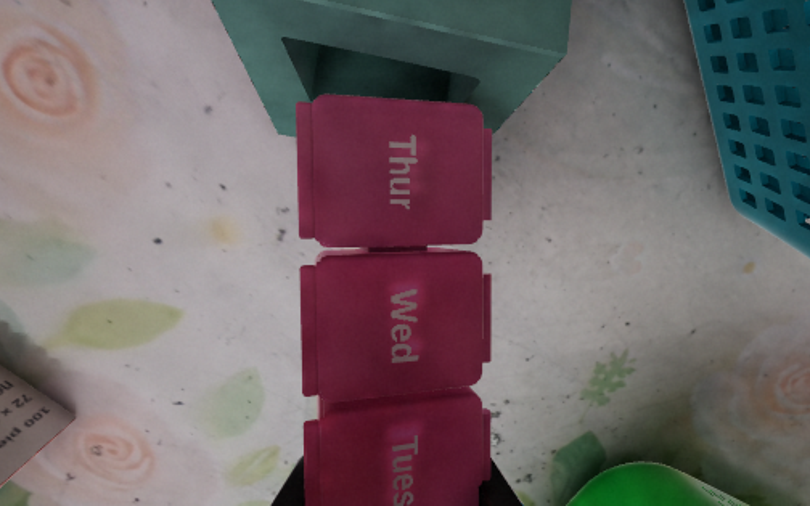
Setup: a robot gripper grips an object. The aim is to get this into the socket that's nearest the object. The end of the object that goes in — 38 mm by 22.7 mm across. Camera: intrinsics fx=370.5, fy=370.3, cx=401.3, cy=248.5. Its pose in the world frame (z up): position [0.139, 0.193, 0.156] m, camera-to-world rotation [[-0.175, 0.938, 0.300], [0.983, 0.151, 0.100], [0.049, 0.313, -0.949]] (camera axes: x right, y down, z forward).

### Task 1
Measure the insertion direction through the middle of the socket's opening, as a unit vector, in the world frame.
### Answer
[-0.91, 0.00, -0.41]
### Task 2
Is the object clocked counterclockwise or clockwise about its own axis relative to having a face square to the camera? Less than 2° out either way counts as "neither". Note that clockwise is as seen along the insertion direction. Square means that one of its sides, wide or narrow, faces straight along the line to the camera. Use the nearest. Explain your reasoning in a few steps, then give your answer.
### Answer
Across its leading end, its midline runs from (312, 111) to (461, 120)
Square to the camera, that would run from (314, 116) to (465, 115)
So it's rolled about 12° clockwise
Answer: Clockwise
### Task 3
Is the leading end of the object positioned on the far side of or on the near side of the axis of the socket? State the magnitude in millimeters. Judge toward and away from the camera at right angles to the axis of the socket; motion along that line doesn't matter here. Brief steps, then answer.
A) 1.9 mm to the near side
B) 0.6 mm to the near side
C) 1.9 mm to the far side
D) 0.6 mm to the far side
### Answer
Leading end at (390, 116), socket at (380, 90)
Gap along the axis ≈ 6.4 mm
Pushed straight in, it lands at (394, 88)
Its miss has a component of 4.6 px to the near side
Scale that way ≈ 2.44 px/mm
Offset = 4.6 / 2.44 = 1.9 mm
Answer: A
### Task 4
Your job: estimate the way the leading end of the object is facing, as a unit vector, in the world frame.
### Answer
[-0.95, -0.17, -0.27]
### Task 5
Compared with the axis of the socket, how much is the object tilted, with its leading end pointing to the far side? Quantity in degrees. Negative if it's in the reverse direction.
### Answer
-9
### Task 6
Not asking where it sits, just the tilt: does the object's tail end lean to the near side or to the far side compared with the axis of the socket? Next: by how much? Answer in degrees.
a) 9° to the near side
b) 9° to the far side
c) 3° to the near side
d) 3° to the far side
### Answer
b
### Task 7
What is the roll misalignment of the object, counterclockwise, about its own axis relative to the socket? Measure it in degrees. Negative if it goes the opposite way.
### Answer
-7
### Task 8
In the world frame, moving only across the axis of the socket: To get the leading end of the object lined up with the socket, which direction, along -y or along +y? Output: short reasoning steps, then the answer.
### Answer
Move right ≈ -3.0 mm, along [0.00, 1.00, 0.00]
Move to the far side ≈ 1.9 mm, along [0.41, 0.00, -0.91]
y: -3.0 × 1.0 + 1.9 × 0.0 = -3.0 mm
Answer: -y
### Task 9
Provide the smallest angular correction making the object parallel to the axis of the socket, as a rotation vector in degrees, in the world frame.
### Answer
[4, -9, -9]
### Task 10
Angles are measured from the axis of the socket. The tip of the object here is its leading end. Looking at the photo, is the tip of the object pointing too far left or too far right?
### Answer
It's pointing too far left.
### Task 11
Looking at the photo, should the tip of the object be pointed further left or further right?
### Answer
It should be pointed further right.
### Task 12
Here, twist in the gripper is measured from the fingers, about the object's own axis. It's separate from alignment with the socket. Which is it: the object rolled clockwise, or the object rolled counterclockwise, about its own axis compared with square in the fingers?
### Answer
Clockwise
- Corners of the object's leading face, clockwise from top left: (312, 91), (483, 103), (444, 133), (313, 126)
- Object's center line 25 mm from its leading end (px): (392, 232)
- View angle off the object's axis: 73°
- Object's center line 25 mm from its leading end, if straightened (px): (373, 229)
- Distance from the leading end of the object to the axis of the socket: 3.6 mm
